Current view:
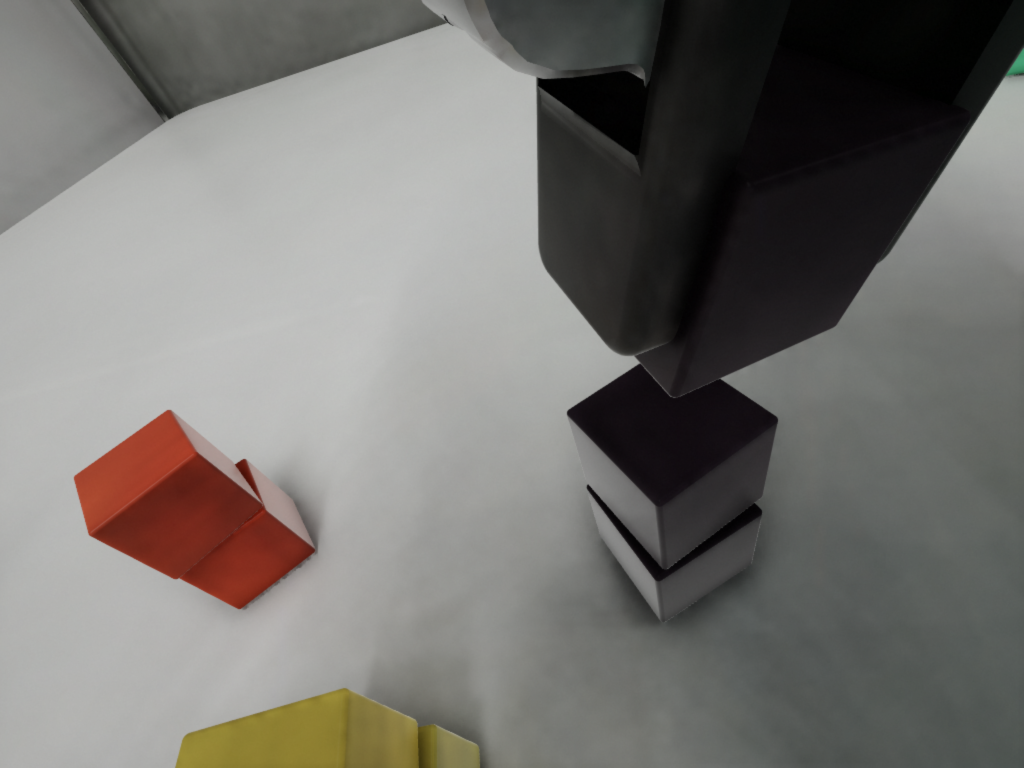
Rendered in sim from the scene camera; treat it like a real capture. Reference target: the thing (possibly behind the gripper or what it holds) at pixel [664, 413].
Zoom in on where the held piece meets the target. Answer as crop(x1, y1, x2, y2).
crop(420, 110, 930, 620)
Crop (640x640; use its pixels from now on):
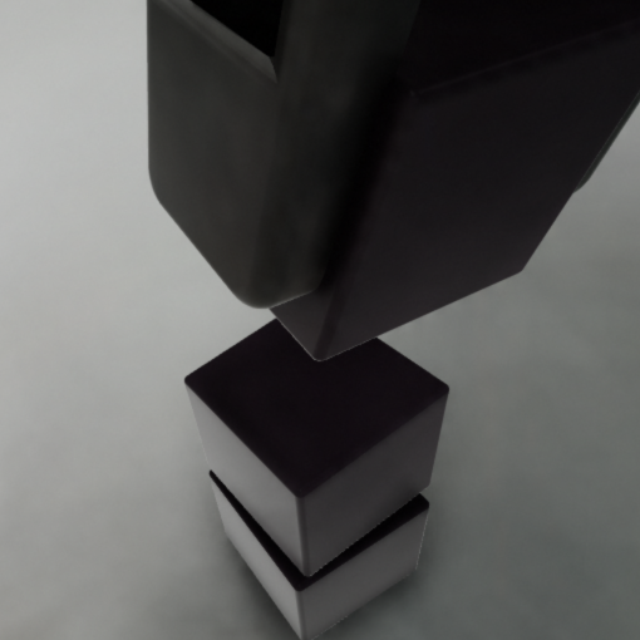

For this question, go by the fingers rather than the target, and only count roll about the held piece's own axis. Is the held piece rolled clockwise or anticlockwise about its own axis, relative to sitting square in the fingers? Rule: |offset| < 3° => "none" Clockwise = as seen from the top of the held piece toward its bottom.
none

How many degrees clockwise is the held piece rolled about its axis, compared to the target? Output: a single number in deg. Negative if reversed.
5.1

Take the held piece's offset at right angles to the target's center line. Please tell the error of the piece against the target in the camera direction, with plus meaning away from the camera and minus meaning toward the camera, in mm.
-0.9 mm

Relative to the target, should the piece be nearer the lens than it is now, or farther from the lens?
Farther

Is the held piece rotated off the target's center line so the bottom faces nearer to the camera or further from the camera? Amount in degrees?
further, 1.4°

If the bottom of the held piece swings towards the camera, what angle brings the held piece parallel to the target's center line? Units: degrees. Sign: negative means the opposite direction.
1.4

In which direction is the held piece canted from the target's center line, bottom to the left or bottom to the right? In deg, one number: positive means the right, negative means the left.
-13.3

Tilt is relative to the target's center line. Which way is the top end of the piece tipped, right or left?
It's tipped right.
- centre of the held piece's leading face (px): (338,240)
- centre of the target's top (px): (306,380)
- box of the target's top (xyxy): [179, 290, 454, 498]
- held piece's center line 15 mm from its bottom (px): (379,109)
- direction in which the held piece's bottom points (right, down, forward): [0.04, 0.64, 0.77]
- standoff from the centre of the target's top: 25.1 mm
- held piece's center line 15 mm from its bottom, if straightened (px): (337,109)
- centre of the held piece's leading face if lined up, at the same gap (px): (297,238)
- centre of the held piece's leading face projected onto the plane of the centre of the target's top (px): (338,385)
